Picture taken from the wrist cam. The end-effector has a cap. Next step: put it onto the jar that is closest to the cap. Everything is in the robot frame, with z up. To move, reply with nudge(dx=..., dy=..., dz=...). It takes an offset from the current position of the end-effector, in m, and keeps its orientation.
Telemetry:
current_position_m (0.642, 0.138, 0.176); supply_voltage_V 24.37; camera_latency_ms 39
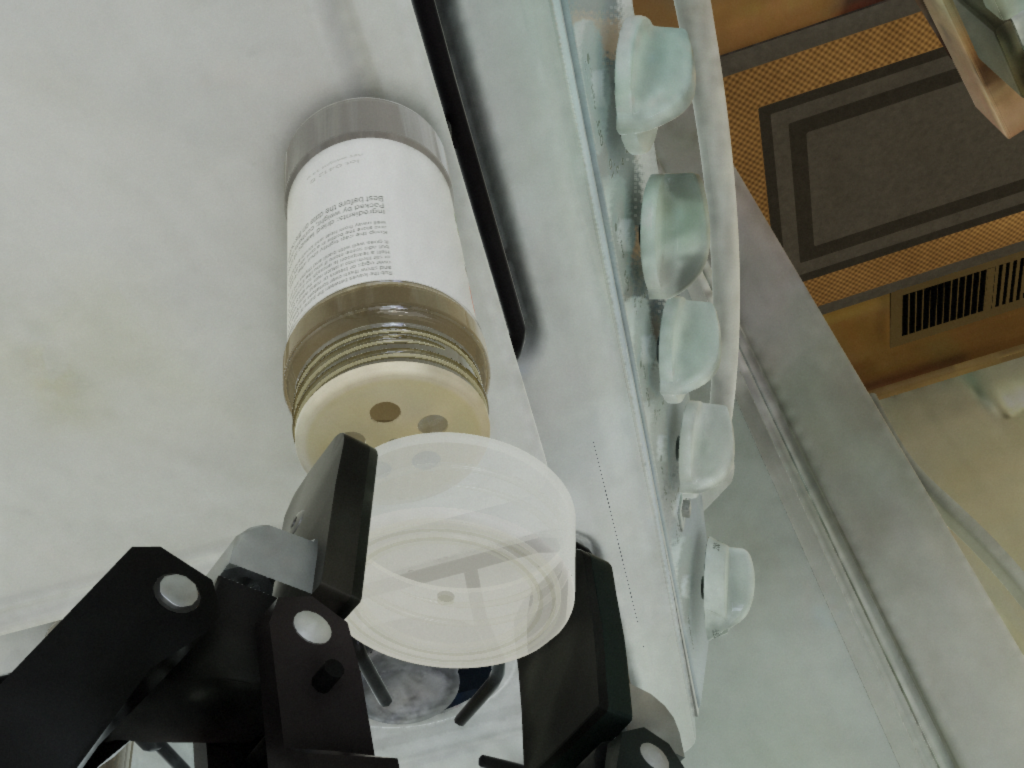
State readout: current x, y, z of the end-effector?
(0.642, 0.138, 0.176)

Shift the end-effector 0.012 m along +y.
nudge(dx=0.000, dy=0.012, dz=0.000)
